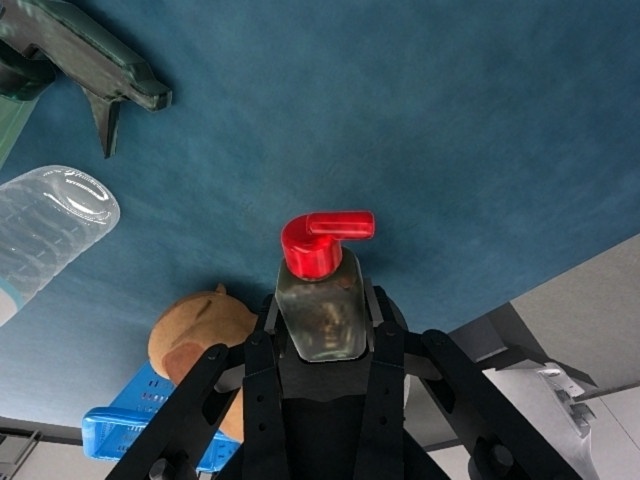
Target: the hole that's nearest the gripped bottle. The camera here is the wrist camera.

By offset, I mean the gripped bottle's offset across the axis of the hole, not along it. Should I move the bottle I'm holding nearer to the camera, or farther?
I should move it farther.
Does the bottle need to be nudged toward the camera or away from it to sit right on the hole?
Away from it
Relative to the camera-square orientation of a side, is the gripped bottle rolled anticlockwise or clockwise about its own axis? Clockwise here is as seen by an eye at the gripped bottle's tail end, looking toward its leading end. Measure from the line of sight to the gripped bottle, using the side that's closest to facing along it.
clockwise
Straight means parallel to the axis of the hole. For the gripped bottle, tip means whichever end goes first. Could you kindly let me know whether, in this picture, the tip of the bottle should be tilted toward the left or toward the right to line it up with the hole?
The tip should be tilted toward the right.
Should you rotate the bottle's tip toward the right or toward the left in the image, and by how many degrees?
Toward the right, 4.3°
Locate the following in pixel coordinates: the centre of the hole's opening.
(332, 335)
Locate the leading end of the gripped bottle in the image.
(331, 338)
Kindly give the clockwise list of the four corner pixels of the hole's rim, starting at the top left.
(300, 315), (364, 309), (371, 359), (295, 365)
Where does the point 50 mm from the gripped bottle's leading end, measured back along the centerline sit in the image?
(322, 294)
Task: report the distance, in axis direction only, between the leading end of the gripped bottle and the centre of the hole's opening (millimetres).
3.4 mm
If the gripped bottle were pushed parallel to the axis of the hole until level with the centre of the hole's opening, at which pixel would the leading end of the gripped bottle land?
(332, 340)
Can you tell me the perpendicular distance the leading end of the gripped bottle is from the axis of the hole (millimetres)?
3.8 mm
